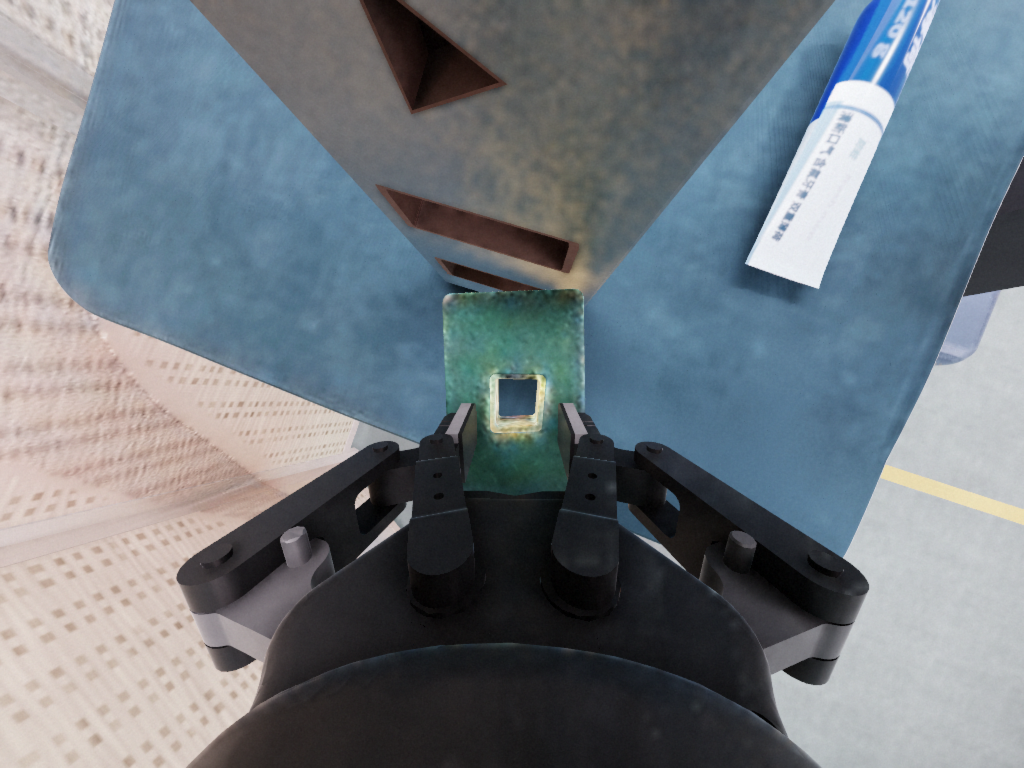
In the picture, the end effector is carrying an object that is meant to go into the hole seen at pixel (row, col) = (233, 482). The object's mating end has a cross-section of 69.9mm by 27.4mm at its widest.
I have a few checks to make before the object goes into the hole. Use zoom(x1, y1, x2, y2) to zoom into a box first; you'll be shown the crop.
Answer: zoom(350, 130, 790, 570)
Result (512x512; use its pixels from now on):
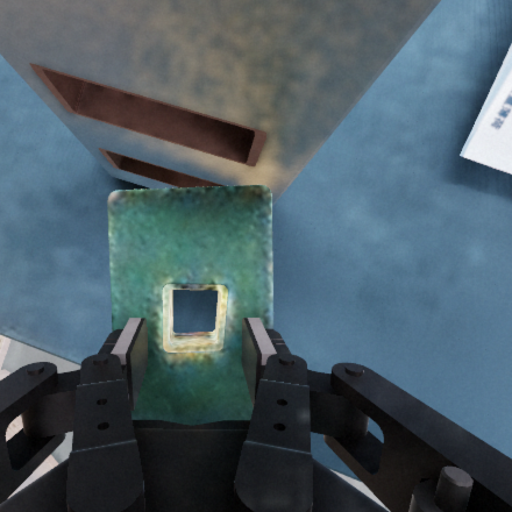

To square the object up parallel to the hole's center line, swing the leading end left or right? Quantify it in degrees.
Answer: right, 19 deg

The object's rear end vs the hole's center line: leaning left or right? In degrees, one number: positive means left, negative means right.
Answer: -19

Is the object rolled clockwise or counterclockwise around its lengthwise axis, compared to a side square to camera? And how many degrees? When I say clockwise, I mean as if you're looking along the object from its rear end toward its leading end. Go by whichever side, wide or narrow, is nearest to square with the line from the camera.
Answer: counterclockwise, 1 deg

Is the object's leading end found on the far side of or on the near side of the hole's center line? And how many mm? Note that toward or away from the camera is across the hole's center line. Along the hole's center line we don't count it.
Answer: far side, 29.3 mm

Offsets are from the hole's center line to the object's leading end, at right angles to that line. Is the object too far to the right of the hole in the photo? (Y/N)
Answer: Y

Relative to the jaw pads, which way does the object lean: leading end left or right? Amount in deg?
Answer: left, 1 deg

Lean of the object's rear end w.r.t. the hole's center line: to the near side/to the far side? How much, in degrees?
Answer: far side, 2 deg

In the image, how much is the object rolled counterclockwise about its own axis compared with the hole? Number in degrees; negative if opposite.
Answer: -3

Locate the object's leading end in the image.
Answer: (190, 190)

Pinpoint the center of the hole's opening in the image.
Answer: (153, 120)

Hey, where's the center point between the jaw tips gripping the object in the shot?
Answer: (194, 343)

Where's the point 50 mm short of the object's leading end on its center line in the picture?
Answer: (192, 300)

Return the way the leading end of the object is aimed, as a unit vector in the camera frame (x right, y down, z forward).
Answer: [-0.02, -0.99, -0.14]

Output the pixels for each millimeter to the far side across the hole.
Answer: 1.1

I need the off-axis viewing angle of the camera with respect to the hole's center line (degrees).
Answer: 70 deg

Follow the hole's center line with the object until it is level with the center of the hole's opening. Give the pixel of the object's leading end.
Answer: (198, 163)
